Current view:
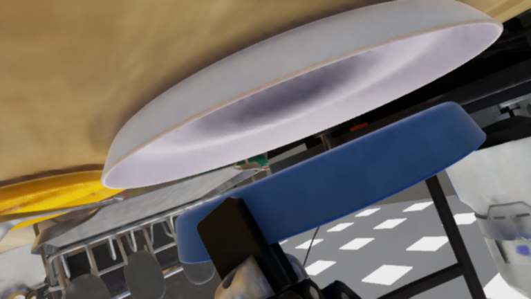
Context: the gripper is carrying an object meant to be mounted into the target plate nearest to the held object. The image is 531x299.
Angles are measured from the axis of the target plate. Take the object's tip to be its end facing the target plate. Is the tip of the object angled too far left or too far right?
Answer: Too far left

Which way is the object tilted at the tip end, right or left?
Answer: Left
